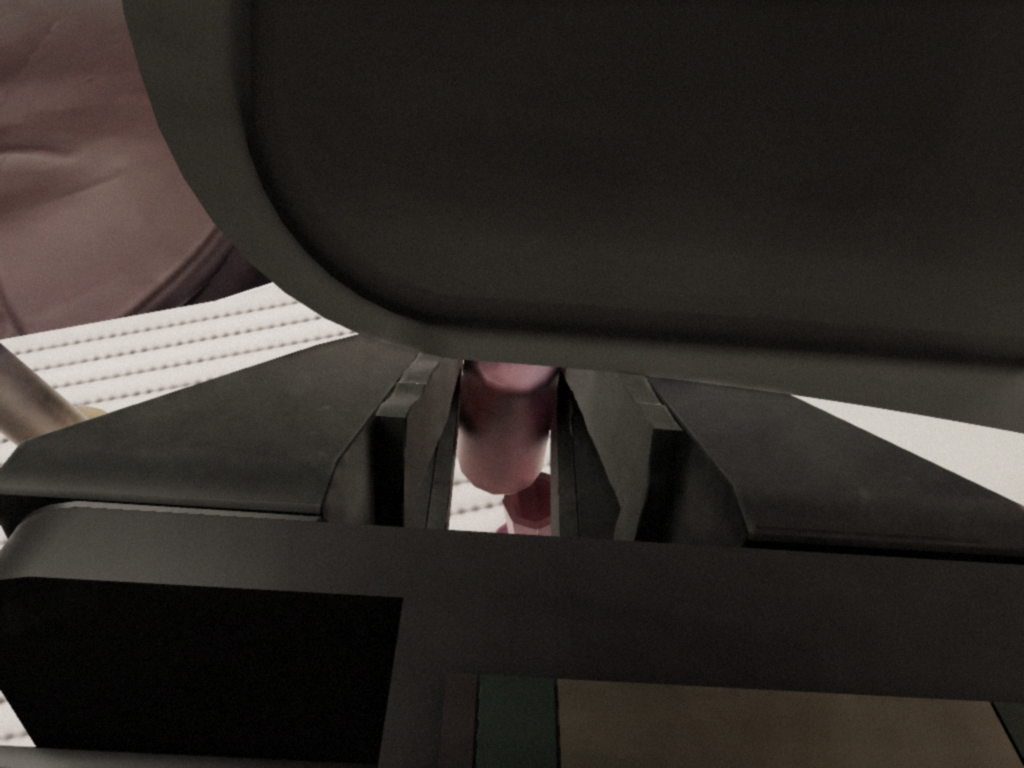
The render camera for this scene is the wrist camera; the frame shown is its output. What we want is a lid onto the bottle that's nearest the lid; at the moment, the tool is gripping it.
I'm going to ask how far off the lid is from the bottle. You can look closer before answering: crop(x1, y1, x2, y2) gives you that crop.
crop(410, 300, 670, 560)
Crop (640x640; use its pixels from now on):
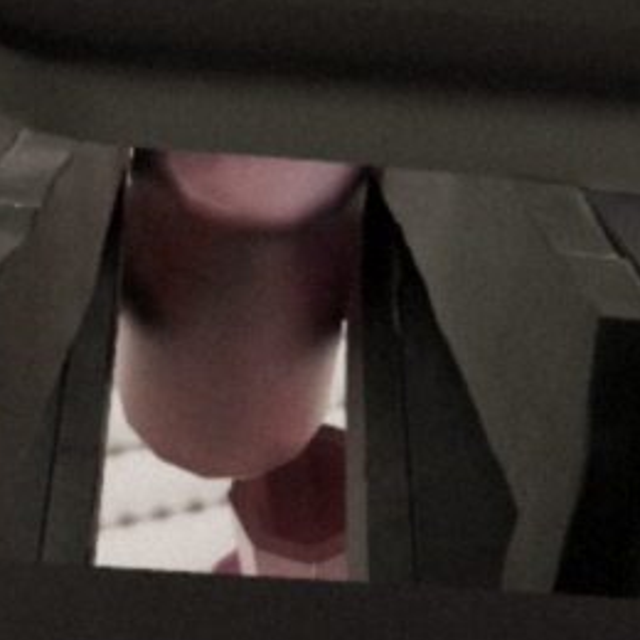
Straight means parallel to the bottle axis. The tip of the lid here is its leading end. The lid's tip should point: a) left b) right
b
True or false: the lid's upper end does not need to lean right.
true
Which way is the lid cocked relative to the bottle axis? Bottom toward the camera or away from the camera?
Away
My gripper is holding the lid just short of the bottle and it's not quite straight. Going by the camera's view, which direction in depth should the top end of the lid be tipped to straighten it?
Away from the camera
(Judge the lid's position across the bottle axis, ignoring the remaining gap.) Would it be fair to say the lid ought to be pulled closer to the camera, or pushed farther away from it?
pulled
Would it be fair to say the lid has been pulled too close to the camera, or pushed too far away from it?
pushed
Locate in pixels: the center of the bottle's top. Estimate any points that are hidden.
[307, 489]
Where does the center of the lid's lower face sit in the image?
[222, 382]
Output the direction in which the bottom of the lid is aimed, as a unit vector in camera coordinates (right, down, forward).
[-0.07, 0.54, 0.84]
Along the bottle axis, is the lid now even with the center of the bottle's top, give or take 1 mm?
No
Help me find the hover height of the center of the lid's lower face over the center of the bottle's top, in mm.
9.7 mm
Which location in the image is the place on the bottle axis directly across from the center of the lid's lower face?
[301, 431]
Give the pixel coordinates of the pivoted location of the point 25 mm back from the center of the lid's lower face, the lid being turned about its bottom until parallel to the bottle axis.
[188, 190]
